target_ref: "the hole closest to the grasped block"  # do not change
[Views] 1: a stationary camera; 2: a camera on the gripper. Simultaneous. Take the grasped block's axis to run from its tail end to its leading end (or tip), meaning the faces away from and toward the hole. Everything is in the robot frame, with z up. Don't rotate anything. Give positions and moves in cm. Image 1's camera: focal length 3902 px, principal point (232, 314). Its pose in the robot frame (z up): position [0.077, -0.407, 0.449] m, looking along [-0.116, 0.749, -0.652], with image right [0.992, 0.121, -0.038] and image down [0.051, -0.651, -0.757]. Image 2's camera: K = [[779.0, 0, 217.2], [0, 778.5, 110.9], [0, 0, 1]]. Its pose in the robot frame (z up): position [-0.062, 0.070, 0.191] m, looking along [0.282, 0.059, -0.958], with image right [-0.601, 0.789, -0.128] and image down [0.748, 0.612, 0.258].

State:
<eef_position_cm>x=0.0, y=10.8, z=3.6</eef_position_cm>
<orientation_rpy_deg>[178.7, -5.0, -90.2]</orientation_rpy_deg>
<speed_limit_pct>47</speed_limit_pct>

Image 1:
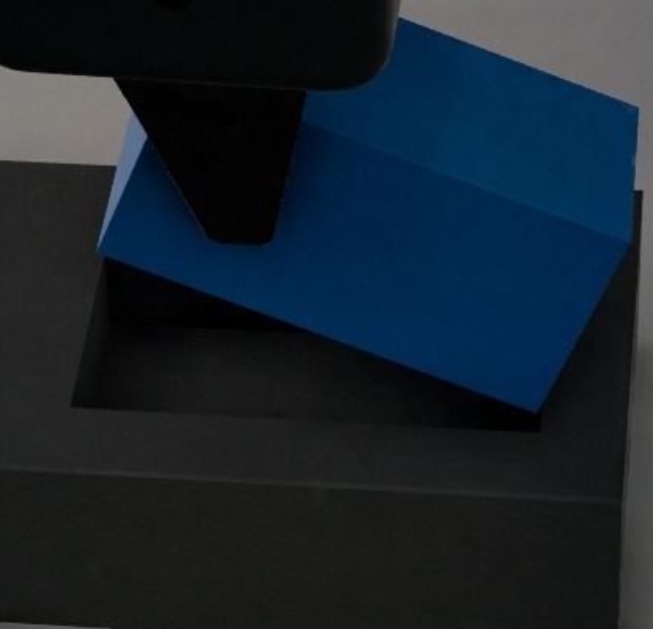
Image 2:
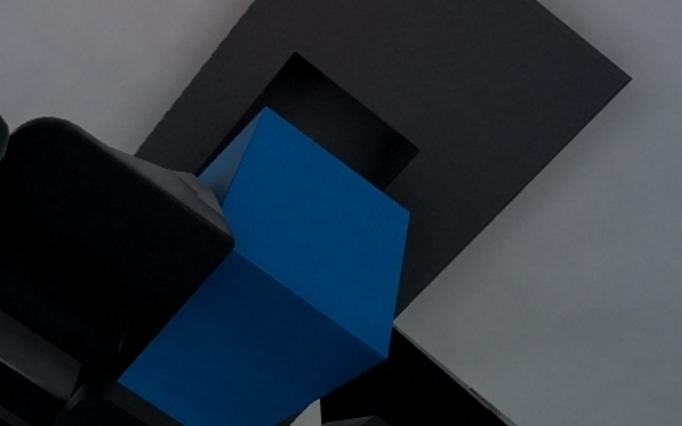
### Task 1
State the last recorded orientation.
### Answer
[178.7, -5.0, -90.2]
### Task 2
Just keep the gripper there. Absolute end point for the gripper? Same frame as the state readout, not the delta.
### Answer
x=0.0, y=10.8, z=3.6
